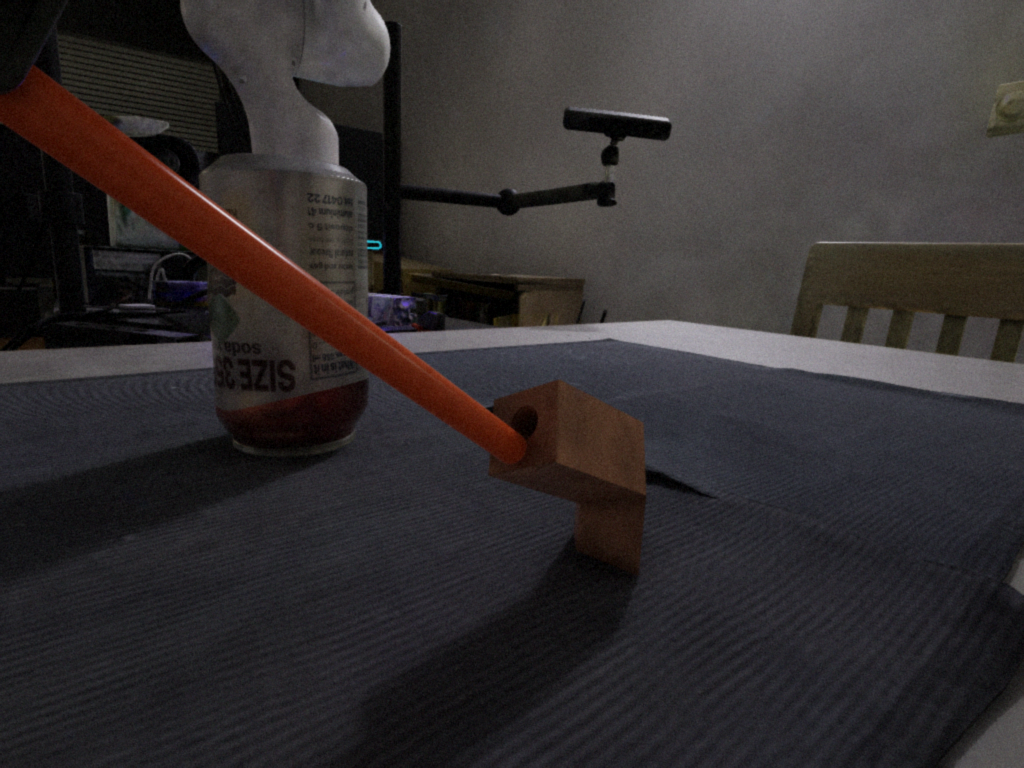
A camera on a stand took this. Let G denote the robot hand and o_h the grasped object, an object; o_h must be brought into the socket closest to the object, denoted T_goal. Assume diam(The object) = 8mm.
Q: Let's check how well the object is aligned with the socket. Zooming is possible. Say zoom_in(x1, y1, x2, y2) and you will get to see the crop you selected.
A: zoom_in(400, 380, 560, 540)
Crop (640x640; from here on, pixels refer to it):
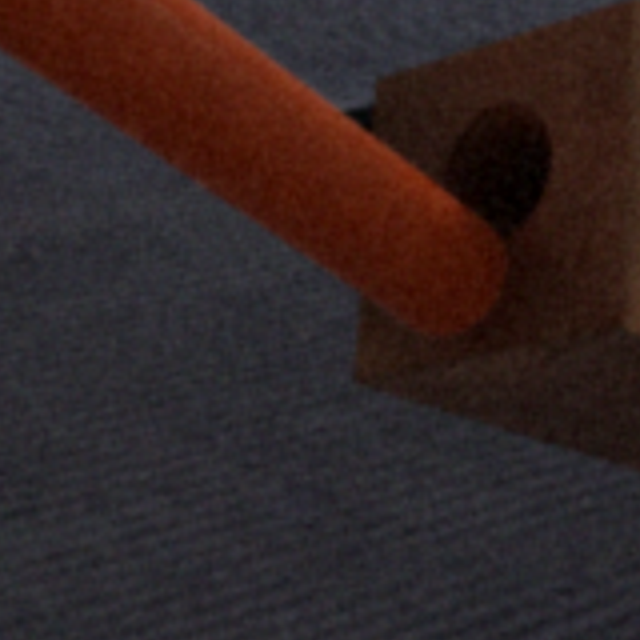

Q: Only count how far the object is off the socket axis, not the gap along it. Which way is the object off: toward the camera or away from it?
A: Toward the camera, 1.4 mm.

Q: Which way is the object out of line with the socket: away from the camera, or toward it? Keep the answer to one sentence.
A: It is out of line toward the camera.

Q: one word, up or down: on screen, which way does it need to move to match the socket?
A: up

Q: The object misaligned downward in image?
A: Yes

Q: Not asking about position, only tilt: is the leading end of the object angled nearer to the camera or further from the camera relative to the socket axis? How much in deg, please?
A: further, 5°

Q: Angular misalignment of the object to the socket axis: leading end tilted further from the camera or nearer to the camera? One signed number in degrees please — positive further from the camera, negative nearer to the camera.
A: 5
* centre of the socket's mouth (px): [495, 172]
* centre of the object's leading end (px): [454, 278]
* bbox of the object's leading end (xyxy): [402, 220, 508, 338]
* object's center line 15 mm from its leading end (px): [310, 175]
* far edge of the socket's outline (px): [448, 155]
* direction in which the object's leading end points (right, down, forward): [0.56, 0.48, 0.68]
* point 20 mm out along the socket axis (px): [261, 75]
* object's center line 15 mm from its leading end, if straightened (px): [276, 214]
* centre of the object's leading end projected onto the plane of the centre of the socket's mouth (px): [468, 284]
